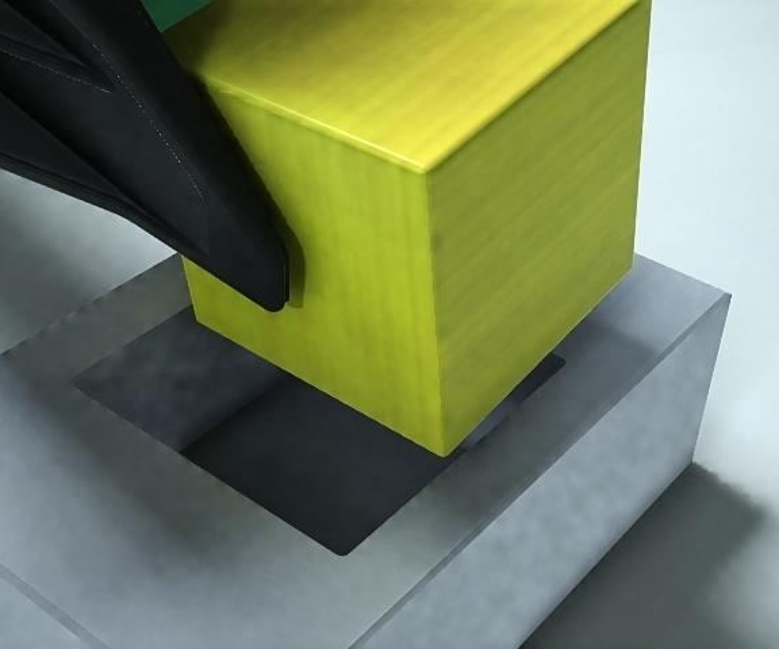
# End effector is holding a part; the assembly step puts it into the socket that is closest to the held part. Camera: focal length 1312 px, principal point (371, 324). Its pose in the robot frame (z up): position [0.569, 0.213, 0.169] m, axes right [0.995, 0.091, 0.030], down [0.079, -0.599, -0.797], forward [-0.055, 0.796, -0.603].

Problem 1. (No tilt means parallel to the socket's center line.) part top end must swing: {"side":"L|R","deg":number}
{"side":"R","deg":6}

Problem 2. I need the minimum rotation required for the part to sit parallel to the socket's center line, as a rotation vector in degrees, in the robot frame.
[-6, 6, 0]

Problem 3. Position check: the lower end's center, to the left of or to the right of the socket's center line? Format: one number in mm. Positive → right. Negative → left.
14.2

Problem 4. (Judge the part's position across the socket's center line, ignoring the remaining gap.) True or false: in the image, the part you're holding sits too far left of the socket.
False

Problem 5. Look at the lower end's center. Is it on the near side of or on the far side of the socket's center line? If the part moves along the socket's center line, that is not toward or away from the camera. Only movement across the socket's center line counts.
Far side

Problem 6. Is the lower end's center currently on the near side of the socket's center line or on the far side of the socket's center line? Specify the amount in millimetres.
Far side, 11.0 mm

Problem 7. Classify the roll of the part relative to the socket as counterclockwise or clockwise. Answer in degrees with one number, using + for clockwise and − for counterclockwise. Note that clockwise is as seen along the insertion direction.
1

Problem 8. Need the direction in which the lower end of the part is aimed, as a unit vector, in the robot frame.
[0.10, 0.11, -0.99]

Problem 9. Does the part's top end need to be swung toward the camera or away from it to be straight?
The top end needs to be swung away from the camera.

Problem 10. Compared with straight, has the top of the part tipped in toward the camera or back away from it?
It has tipped 6 degrees in toward the camera.

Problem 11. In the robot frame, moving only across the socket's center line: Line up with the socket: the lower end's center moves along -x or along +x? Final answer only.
-x
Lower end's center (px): (415, 295)
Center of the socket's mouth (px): (322, 371)
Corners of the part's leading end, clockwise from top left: (194, 322), (392, 166), (635, 269), (444, 462)
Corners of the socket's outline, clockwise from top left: (65, 381), (307, 233), (569, 361), (343, 558)
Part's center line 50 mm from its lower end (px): (393, 16)
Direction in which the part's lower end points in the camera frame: [0.08, 0.73, 0.68]
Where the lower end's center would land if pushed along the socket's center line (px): (413, 331)
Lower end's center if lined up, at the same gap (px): (322, 334)
